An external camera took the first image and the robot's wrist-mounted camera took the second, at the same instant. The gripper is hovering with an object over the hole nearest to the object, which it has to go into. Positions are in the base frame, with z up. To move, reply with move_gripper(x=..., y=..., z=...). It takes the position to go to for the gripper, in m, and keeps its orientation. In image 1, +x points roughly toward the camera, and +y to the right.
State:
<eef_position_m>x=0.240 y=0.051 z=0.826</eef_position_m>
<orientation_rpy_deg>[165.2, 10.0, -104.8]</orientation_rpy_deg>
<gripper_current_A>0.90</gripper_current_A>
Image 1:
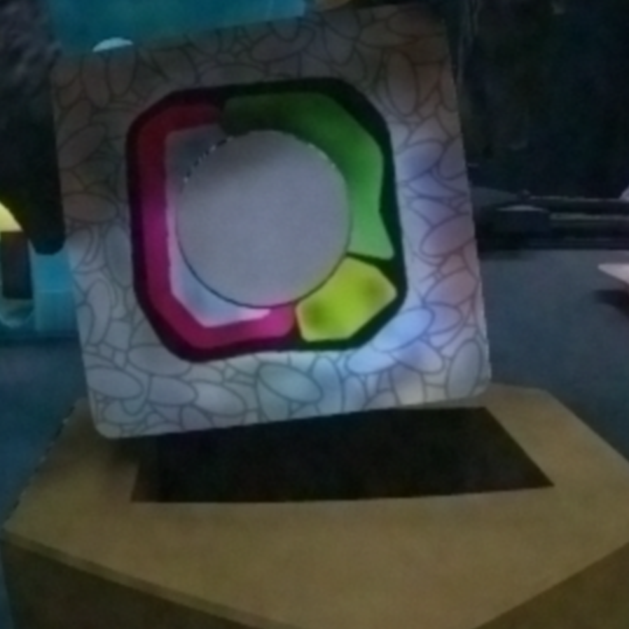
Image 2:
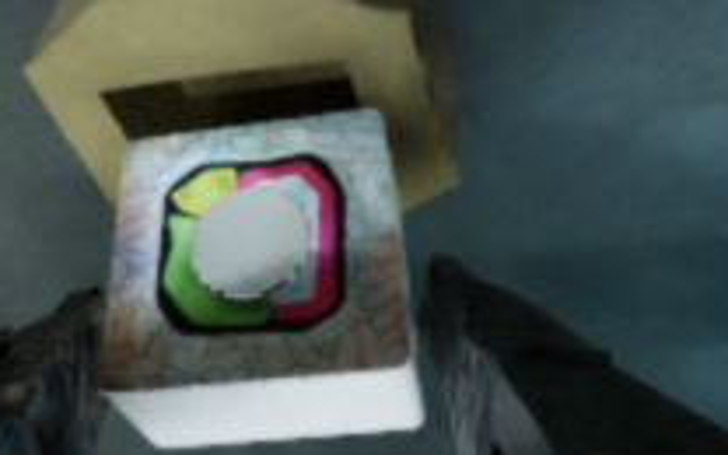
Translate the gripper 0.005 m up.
move_gripper(x=0.240, y=0.051, z=0.831)
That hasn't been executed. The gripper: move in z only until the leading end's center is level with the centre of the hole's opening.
move_gripper(x=0.240, y=0.051, z=0.822)
